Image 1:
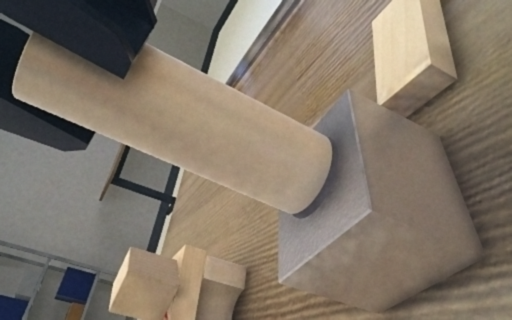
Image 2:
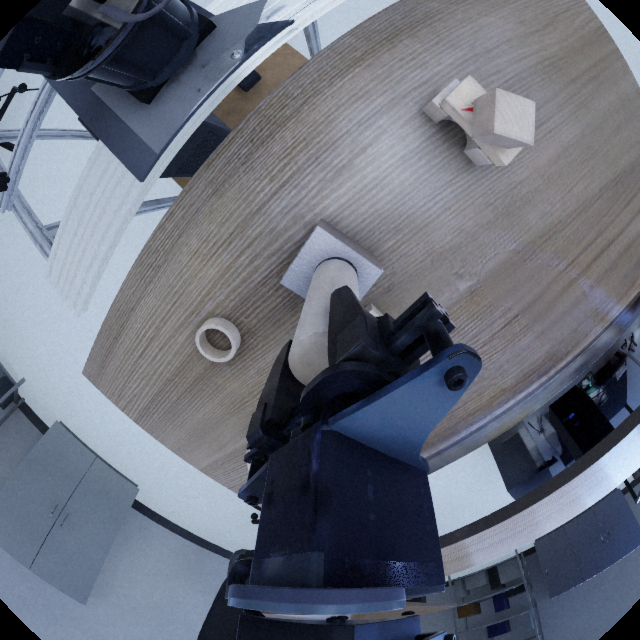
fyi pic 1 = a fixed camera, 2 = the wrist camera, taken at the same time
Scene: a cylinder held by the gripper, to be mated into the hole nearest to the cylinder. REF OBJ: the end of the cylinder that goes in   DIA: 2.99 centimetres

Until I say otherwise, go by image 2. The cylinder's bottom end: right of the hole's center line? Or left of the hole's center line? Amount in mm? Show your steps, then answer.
Leading end at (335, 280), hole at (335, 278)
Gap along the axis ≈ 3.1 mm
Pushed straight in, it lands at (335, 279)
Its miss has a component of 0.5 px left
Scale that way ≈ 1.49 px/mm
Offset = 0.5 / 1.49 = 0.3 mm
Answer: Left, 0.3 mm

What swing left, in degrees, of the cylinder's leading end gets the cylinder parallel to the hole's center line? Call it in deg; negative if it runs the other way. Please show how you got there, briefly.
Leading end at (335, 280)
50 mm back along its center line: (330, 316)
If it were straight, that would be at (333, 312)
The difference has a component of 2.0 px left
At about 1.97 px/mm, that's 2.0 / 1.97 = 1.0 mm
Its tail end leans asin(1.0 / 50) = 1° that way, so its leading end points right
Answer: 1

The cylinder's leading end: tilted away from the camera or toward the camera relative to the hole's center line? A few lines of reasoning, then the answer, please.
Leading end at (335, 280)
50 mm back along its center line: (330, 316)
If it were straight, that would be at (333, 312)
The difference has a component of 4.3 px away from the camera
At about 1.79 px/mm, that's 4.3 / 1.79 = 2.4 mm
Its tail end leans asin(2.4 / 50) = 3° that way, so its leading end points toward the camera
Answer: Toward
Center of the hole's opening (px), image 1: (311, 177)
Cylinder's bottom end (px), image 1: (304, 173)
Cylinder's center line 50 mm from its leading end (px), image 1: (173, 111)
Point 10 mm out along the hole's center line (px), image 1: (287, 167)
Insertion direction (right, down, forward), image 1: [0.88, 0.36, 0.32]
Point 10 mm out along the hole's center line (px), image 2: (335, 283)
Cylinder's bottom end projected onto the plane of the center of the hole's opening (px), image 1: (312, 176)
